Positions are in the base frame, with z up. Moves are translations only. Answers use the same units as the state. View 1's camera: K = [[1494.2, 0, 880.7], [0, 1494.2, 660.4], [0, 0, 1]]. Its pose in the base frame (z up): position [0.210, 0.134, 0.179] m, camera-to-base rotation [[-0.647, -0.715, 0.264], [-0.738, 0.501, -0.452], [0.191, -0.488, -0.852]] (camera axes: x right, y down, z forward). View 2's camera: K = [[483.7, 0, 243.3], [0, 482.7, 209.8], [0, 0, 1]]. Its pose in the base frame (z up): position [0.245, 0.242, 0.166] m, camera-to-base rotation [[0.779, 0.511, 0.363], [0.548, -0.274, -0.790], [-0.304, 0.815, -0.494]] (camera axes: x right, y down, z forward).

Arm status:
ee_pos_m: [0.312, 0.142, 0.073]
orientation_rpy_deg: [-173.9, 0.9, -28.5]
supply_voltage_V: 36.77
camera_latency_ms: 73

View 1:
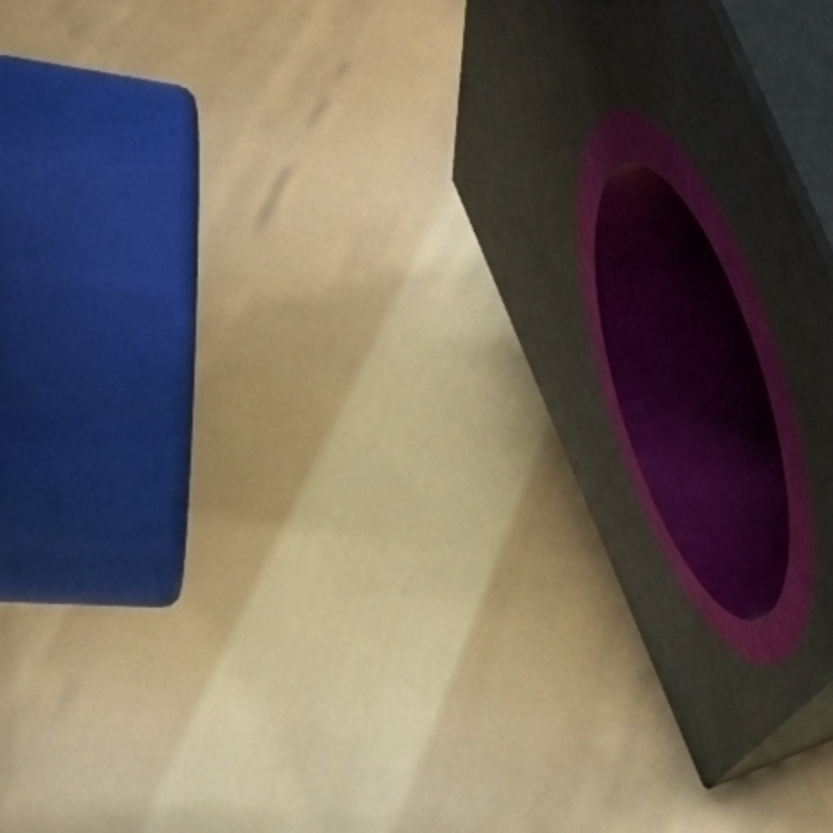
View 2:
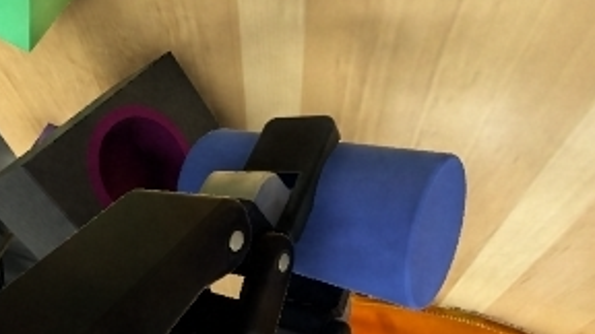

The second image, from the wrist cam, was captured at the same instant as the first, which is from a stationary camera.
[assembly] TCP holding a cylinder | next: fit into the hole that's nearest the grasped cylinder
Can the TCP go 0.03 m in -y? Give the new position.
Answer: [0.312, 0.112, 0.073]
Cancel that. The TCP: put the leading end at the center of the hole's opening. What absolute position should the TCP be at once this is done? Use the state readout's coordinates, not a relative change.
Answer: [0.295, 0.105, 0.061]
